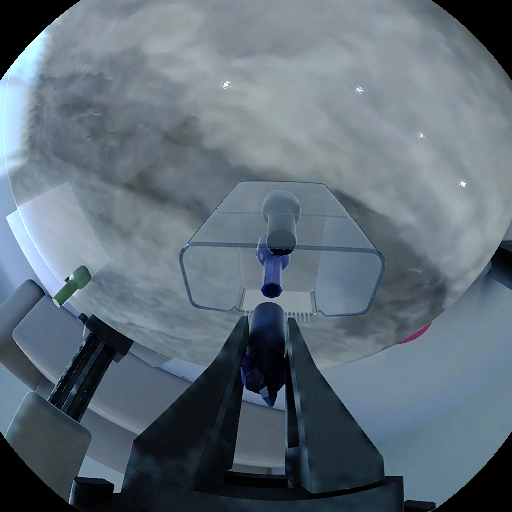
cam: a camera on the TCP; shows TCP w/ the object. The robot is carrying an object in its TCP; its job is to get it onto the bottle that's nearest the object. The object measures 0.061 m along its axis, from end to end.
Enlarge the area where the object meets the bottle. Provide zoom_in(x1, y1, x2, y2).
zoom_in(150, 240, 330, 420)
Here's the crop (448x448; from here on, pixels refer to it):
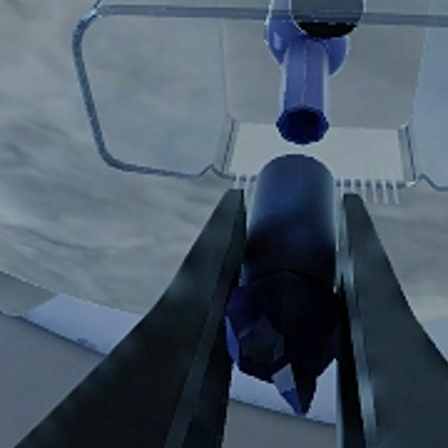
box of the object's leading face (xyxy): [255, 153, 336, 220]
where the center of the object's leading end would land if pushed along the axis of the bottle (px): [301, 118]

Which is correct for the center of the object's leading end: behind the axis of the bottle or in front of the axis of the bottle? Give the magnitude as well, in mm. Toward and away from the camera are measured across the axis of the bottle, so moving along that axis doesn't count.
in front, 3.0 mm

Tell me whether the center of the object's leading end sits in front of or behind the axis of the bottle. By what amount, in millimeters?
in front, 3.0 mm
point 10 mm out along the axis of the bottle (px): [300, 149]
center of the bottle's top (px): [302, 126]
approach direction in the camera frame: [0.11, -0.52, 0.85]
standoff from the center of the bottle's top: 27.9 mm
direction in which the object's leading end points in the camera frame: [0.10, -0.30, 0.95]

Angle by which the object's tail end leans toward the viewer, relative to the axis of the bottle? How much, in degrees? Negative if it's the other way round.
14
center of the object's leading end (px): [295, 188]

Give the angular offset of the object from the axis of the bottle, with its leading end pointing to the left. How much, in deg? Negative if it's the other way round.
0
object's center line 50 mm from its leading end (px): [282, 339]
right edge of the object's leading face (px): [336, 191]
